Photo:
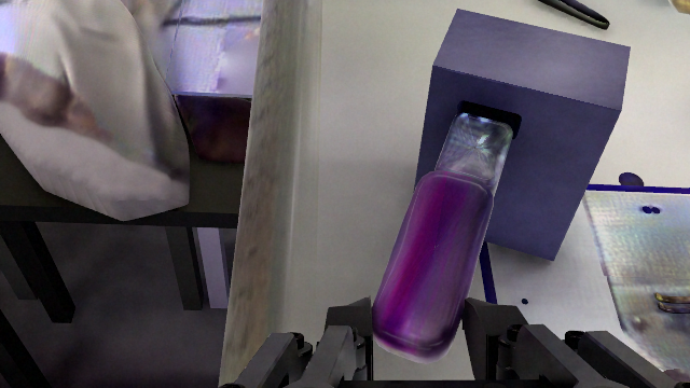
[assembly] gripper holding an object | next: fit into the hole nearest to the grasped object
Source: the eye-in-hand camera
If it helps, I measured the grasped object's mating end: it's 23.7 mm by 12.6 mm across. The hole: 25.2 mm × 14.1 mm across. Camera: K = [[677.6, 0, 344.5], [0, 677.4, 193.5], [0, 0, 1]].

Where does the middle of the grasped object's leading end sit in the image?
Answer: [483, 125]
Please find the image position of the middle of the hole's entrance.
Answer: [487, 120]
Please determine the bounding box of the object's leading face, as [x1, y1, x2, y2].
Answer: [455, 109, 513, 141]
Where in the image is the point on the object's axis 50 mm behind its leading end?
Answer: [449, 228]
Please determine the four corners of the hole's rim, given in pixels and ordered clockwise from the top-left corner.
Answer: [458, 99], [523, 115], [515, 141], [453, 125]
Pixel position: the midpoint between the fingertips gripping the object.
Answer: [414, 301]
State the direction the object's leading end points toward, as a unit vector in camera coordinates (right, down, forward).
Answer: [0.35, -0.78, 0.51]
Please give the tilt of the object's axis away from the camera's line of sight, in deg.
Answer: 50°
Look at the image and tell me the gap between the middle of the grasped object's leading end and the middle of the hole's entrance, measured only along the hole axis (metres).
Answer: 0.001 m
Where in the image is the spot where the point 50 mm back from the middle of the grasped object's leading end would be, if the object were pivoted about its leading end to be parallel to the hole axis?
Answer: [453, 219]
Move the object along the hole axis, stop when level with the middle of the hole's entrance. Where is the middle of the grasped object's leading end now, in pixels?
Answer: [484, 123]
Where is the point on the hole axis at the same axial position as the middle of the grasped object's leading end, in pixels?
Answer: [486, 122]
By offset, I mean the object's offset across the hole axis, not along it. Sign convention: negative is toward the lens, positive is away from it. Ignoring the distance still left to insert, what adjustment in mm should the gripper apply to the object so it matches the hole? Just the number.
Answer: -2
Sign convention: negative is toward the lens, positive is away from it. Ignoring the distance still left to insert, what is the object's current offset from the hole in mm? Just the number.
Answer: 2
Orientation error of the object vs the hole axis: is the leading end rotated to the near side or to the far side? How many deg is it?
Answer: near side, 7°
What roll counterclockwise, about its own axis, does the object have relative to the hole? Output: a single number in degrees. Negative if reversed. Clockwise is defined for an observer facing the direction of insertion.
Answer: 0
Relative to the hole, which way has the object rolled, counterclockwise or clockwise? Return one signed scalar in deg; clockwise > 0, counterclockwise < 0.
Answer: 0
